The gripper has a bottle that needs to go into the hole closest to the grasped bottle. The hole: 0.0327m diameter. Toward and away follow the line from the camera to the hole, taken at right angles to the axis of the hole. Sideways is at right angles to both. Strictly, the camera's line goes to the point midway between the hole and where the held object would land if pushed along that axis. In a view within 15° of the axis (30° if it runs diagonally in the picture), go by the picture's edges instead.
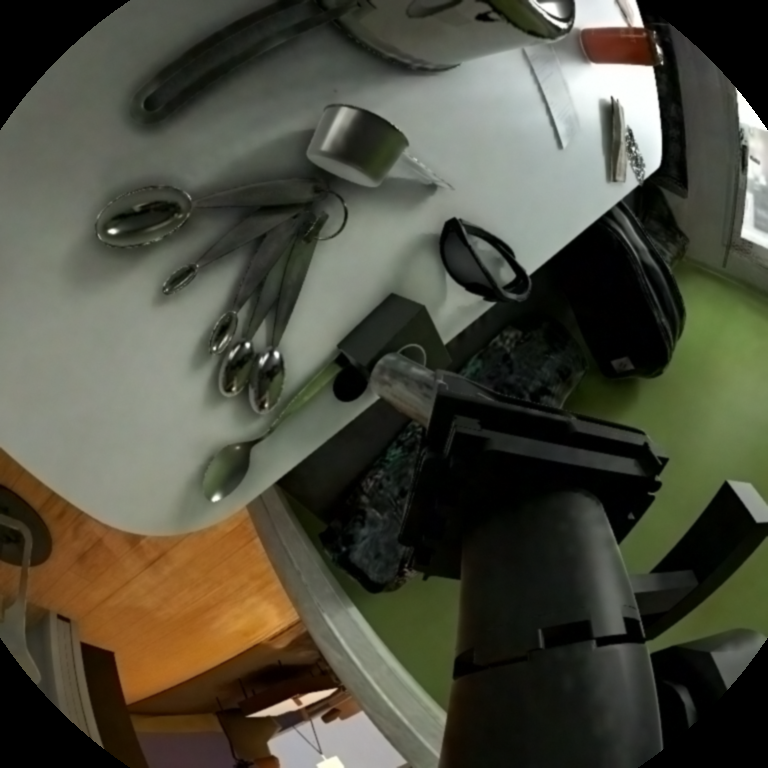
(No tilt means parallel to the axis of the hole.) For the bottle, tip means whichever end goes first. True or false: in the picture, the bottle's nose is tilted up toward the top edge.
False
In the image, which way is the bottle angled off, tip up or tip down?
Tip down
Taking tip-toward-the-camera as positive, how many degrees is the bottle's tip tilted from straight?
5 degrees
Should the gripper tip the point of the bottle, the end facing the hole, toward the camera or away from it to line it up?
Away from it
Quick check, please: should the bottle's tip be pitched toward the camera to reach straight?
No
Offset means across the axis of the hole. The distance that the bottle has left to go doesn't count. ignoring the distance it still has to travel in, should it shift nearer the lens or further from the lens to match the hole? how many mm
further from the lens, 15.2 mm
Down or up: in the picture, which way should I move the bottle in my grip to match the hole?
up
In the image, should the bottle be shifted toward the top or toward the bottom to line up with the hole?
Toward the top
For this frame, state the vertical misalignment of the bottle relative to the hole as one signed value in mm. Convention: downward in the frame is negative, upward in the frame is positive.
-11.9 mm
